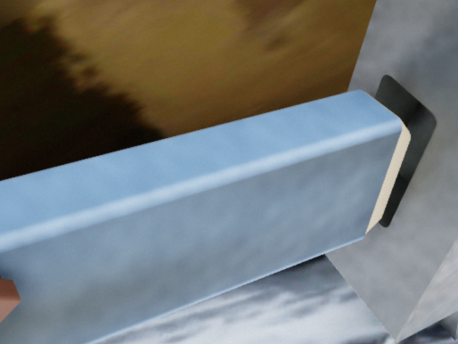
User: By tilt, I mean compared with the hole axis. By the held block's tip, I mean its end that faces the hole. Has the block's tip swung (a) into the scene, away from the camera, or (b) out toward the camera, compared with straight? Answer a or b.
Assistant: a

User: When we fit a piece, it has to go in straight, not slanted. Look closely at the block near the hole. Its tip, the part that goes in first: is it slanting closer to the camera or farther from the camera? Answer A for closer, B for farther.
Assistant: B

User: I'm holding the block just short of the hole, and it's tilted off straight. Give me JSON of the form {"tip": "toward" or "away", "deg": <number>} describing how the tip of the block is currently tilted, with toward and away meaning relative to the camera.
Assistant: {"tip": "away", "deg": 4}

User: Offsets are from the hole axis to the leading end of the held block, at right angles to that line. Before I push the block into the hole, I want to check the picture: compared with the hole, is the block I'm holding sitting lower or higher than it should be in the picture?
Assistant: lower

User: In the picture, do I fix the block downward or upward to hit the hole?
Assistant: Fix it upward in the picture.

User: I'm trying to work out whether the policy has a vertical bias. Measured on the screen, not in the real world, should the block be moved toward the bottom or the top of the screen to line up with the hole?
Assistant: Top

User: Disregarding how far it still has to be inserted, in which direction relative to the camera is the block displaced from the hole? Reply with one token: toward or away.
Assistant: away

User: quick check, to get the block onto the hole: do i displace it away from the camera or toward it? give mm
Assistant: toward the camera, 2 mm

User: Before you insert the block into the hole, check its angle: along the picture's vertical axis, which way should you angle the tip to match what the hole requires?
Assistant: Up

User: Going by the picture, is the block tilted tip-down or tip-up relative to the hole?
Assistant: tip-down

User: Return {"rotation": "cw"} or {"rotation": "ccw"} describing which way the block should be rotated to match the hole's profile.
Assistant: {"rotation": "cw"}

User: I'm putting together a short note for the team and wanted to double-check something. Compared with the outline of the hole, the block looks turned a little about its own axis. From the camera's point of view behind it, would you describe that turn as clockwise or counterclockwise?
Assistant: Counterclockwise

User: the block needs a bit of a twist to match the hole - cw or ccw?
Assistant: cw
